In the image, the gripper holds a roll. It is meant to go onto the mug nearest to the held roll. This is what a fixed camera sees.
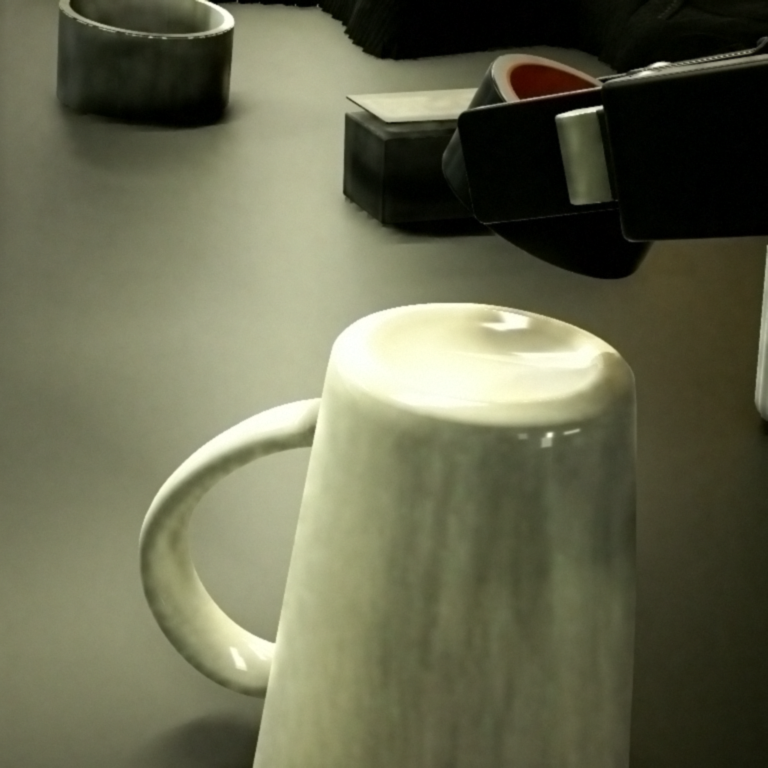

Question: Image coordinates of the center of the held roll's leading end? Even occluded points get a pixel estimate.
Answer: (541, 210)
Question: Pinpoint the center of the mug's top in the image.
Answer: (484, 350)
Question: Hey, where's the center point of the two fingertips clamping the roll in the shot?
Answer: (524, 148)
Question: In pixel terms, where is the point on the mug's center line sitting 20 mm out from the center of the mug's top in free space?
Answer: (494, 254)
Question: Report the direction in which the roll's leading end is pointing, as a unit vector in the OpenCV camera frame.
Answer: [-0.44, 0.75, 0.49]
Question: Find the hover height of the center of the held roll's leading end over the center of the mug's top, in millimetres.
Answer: 21.0 mm
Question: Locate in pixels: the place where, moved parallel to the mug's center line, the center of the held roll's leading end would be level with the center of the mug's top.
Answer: (529, 305)
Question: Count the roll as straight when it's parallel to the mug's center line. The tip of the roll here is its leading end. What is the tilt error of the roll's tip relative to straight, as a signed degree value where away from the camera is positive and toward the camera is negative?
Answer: +6°
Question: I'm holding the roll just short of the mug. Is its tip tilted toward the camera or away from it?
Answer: Away from the camera.
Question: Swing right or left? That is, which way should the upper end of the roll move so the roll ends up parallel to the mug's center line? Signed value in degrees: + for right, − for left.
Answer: -22
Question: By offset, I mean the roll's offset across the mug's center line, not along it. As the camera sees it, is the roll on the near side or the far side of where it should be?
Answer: the far side
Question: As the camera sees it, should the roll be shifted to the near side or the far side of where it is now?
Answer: the near side
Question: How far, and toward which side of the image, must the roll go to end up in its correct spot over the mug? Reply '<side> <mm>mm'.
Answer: left 8.1mm
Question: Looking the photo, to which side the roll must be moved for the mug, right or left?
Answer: Left
